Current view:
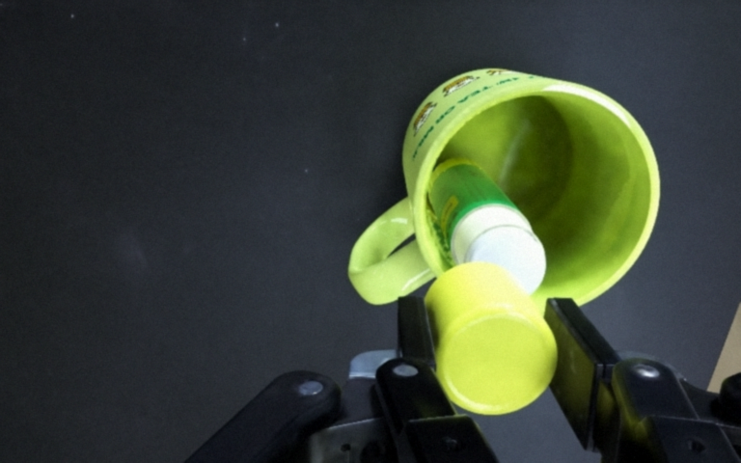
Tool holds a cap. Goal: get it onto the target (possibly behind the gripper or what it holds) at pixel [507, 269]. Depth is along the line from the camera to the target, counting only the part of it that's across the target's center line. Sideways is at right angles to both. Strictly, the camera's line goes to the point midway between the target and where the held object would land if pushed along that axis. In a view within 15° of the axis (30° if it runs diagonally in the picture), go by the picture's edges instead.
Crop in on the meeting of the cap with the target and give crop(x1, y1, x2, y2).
crop(340, 163, 640, 463)
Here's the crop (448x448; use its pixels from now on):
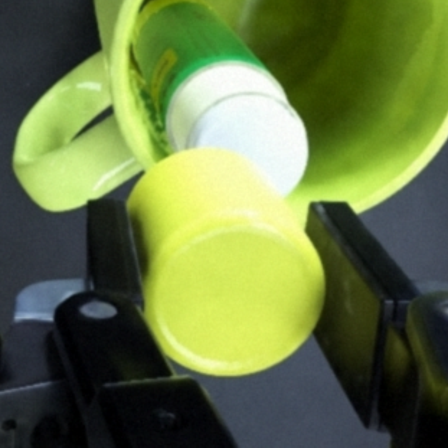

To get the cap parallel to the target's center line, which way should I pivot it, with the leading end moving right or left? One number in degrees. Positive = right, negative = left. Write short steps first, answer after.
Leading end at [202, 222]
20 mm back along its center line: [222, 271]
If it were straight, that would be at [222, 273]
The difference has a component of 1.1 px right
At about 5.88 px/mm, that's 1.1 / 5.88 = 0.2 mm
Its back end leans asin(0.2 / 20) = 1° that way, so its leading end points left
Final answer: +1
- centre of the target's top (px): [250, 158]
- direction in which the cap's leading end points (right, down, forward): [-0.01, -0.29, 0.96]
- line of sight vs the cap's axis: 26°
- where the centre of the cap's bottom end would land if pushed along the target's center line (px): [184, 176]
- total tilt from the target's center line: 1°
